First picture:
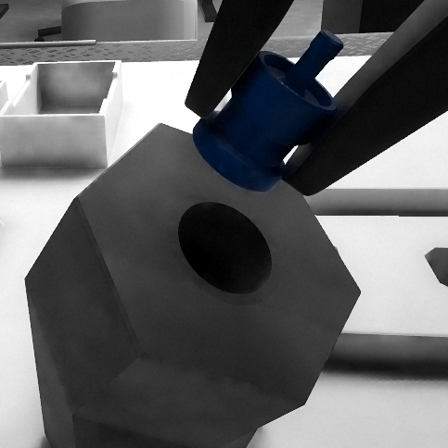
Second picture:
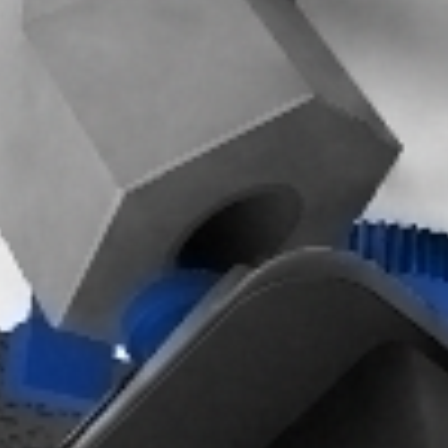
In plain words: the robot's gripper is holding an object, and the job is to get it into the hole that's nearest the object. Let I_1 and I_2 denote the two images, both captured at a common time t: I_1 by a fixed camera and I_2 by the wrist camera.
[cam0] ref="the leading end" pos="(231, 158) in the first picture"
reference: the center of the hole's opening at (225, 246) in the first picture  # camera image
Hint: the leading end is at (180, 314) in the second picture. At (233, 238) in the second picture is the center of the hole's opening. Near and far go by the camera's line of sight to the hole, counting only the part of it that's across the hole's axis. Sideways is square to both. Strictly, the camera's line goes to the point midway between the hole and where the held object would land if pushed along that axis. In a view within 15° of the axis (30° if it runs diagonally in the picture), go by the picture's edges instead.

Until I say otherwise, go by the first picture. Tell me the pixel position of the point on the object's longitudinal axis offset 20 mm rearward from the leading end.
(321, 51)
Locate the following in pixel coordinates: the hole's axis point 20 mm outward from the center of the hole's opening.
(306, 168)
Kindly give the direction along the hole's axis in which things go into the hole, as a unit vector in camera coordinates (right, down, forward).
[-0.33, 0.56, 0.75]
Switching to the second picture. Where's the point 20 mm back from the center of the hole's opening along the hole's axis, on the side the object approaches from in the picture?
(318, 369)
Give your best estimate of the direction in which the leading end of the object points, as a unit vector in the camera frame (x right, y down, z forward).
[-0.27, -0.63, 0.73]
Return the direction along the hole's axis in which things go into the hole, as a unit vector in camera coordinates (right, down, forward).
[-0.46, -0.71, 0.53]
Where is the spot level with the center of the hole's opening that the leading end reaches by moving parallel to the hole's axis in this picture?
(152, 267)
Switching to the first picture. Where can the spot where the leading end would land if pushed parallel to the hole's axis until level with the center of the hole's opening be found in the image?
(208, 185)
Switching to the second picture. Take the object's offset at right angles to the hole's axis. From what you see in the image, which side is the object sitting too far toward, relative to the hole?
The left
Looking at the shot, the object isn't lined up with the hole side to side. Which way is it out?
Left
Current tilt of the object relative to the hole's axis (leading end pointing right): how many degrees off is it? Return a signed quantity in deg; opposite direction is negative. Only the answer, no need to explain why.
7
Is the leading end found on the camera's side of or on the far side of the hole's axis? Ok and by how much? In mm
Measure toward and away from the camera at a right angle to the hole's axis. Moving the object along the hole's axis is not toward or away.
camera's side, 4.7 mm
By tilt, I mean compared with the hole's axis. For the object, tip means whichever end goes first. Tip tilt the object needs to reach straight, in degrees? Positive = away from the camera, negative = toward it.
-15°
